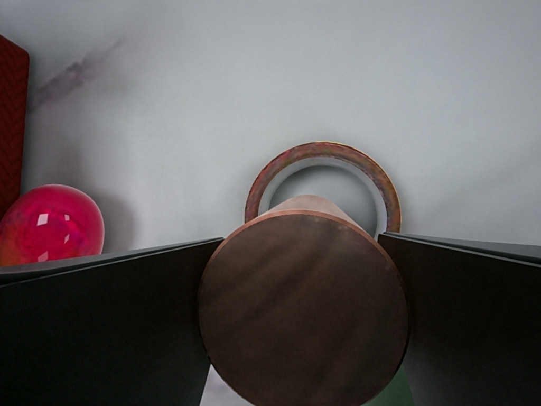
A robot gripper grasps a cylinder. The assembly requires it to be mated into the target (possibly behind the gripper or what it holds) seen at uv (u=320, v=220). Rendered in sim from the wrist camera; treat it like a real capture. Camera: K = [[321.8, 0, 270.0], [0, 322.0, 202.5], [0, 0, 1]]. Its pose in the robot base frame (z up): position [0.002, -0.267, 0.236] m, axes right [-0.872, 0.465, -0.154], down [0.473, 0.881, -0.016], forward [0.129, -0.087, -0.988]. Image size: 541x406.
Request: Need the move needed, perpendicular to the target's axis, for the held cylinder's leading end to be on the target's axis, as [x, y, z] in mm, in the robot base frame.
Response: [-8.7, -3.3, 0.0]

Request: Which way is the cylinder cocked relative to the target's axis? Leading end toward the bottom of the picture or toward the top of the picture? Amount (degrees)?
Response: up, 4 deg

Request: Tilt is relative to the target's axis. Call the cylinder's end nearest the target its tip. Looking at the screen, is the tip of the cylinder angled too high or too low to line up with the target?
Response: Too high

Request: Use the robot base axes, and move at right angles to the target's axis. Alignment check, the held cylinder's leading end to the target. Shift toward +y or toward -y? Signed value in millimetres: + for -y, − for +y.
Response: 3.3

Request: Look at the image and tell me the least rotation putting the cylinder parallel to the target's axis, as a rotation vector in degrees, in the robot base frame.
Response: [4, -1, 0]

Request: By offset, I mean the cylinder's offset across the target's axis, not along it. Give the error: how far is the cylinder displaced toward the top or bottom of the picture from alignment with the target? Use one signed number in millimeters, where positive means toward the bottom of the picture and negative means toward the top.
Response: +7.0 mm

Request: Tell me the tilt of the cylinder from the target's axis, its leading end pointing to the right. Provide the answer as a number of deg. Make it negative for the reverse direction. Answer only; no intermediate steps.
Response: -1

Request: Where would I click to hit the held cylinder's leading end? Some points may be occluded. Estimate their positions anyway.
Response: (307,237)

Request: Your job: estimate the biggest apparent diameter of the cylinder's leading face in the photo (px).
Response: 86 px

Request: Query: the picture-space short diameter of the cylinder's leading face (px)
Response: 83 px

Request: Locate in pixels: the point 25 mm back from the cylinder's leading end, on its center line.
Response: (306,246)

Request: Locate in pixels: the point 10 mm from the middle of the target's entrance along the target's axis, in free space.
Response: (320,221)

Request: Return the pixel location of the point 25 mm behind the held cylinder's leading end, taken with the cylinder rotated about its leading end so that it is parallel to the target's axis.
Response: (305,242)

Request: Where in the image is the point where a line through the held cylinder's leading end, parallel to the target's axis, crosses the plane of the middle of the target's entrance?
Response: (309,232)

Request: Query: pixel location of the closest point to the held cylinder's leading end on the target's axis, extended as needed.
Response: (319,223)
